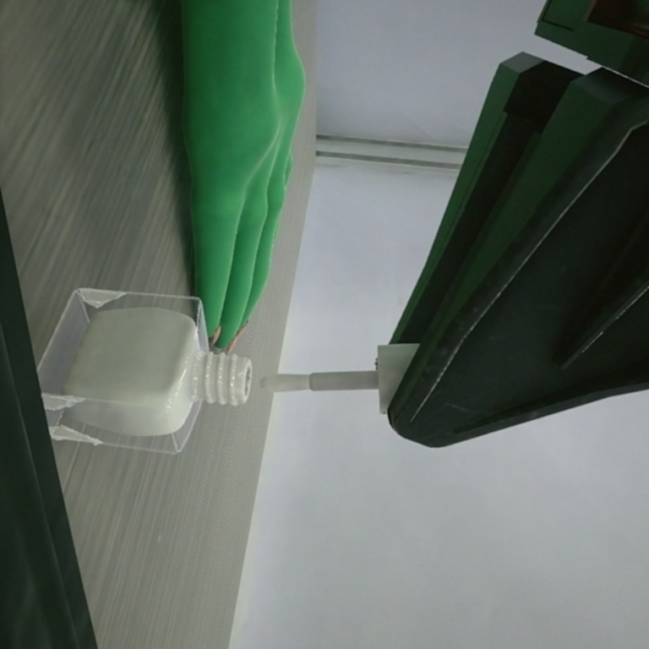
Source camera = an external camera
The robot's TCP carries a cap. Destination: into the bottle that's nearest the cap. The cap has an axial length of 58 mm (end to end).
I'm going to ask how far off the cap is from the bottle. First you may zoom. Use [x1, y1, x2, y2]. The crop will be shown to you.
[200, 280, 410, 490]
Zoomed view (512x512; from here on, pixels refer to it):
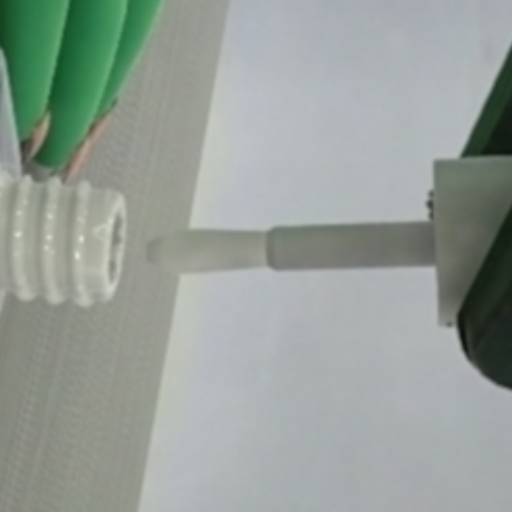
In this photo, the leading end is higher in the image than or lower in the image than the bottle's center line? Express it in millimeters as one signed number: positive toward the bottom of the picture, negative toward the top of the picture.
0.2
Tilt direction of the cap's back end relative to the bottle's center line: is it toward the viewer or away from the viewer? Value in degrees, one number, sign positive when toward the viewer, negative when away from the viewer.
2
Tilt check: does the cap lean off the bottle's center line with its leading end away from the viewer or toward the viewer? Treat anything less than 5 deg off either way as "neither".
neither
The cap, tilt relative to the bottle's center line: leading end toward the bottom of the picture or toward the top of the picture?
down
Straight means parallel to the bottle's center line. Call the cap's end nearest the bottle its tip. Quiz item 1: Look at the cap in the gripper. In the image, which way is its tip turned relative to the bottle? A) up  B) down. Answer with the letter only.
B
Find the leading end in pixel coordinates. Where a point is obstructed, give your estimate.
(147, 252)
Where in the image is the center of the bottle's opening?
(116, 247)
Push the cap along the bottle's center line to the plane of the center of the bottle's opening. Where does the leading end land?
(116, 249)
